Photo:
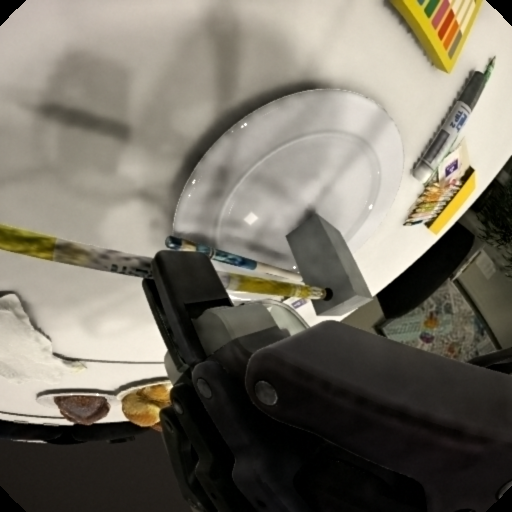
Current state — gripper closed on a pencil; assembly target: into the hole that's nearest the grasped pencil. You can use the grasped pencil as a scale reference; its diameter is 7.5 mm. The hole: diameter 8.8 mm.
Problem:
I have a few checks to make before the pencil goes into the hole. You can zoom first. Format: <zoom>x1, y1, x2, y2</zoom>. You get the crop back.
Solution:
<zoom>280, 230, 380, 330</zoom>
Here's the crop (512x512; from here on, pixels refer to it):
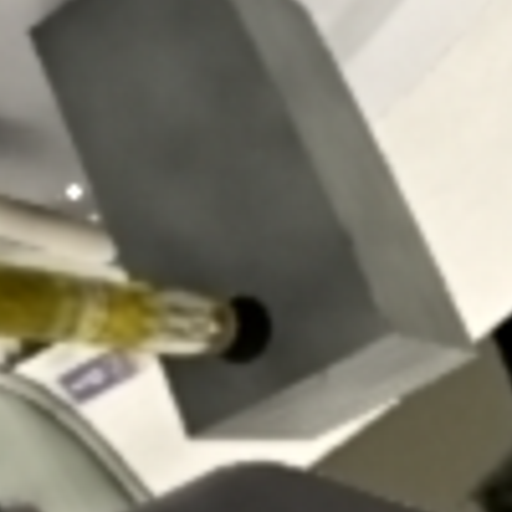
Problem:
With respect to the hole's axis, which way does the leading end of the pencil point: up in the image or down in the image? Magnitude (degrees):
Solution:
Up, 2 deg
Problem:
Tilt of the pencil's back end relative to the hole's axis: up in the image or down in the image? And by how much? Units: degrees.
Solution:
Down, 2 deg
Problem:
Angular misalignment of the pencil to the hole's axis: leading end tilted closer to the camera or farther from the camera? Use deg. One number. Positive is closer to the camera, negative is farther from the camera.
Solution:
6
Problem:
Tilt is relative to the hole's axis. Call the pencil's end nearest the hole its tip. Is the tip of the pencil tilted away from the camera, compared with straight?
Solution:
No
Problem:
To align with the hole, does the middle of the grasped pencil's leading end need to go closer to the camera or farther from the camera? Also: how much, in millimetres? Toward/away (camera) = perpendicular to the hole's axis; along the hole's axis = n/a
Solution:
0 mm
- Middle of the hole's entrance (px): (240, 329)
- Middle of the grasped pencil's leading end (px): (216, 326)
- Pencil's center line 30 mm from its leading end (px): (60, 307)
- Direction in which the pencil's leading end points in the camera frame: [0.74, 0.19, 0.65]
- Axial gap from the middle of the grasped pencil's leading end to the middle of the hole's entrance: 8 mm
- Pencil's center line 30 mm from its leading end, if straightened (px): (86, 300)
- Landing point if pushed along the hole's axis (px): (242, 331)
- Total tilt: 6 deg
